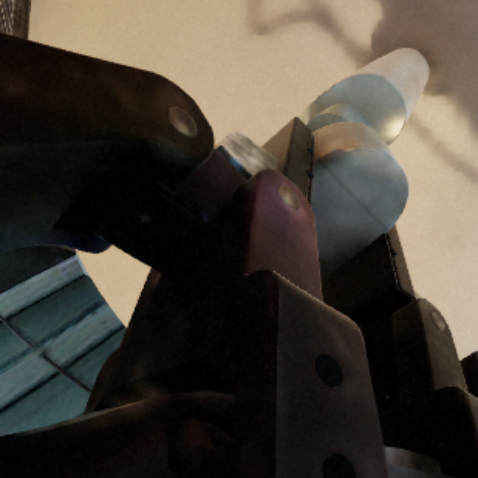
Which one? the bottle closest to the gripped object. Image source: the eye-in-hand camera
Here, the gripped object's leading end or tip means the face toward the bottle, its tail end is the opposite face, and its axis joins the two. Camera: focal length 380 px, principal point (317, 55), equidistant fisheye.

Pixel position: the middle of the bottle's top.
(330, 142)

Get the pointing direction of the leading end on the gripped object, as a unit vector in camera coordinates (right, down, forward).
[-0.03, -0.09, 1.00]

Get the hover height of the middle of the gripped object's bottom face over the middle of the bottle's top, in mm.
14

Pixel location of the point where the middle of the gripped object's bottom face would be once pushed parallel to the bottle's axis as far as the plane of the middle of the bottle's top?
(333, 170)

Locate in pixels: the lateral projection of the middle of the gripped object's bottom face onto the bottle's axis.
(313, 158)

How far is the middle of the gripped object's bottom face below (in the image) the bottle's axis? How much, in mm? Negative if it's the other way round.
9

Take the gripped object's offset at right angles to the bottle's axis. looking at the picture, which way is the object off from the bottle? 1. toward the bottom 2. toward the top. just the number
1

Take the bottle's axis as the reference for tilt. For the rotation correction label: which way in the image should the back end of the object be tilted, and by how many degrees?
Left, 23°

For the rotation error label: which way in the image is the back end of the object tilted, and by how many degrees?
Right, 23°
